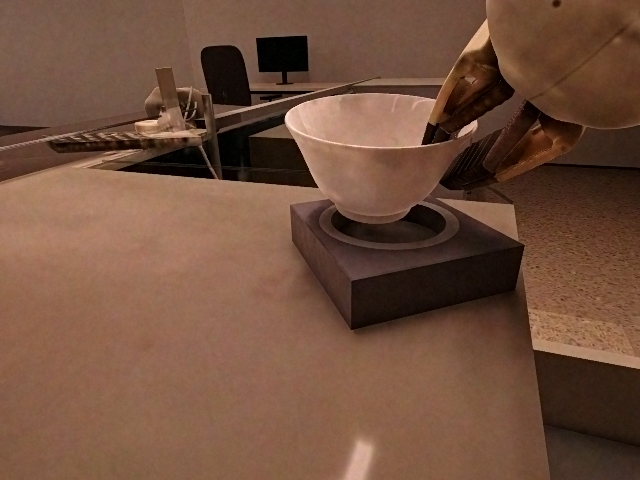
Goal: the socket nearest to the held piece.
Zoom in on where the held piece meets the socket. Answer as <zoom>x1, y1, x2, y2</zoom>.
<zoom>240, 40, 490, 290</zoom>
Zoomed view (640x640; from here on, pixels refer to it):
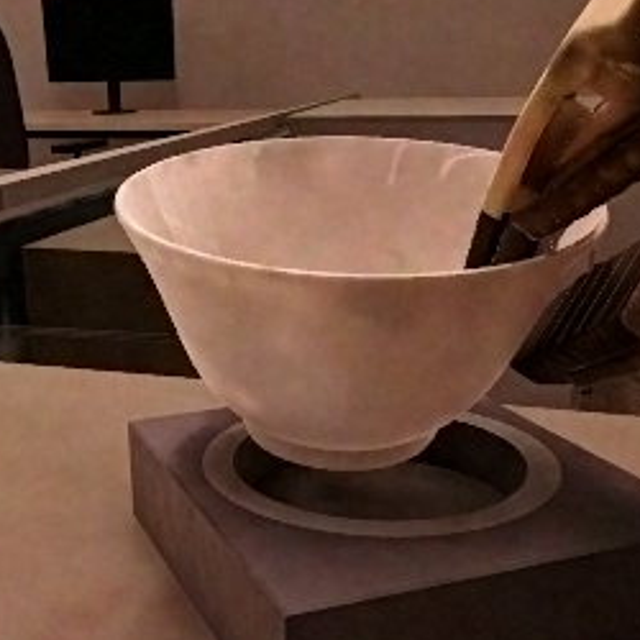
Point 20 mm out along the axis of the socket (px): [380, 391]
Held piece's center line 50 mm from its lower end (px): [350, 259]
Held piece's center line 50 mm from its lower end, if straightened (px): [343, 252]
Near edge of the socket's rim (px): [377, 520]
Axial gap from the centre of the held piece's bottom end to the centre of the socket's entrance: 6 mm
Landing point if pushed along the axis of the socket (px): [338, 442]
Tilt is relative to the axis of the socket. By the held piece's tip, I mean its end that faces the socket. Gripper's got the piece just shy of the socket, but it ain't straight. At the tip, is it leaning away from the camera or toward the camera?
Away
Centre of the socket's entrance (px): [377, 458]
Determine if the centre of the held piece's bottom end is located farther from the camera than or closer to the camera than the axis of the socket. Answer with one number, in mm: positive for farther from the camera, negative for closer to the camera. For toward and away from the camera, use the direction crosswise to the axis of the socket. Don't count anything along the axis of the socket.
12
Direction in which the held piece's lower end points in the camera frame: [0.01, 0.84, 0.55]
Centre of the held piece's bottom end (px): [338, 423]
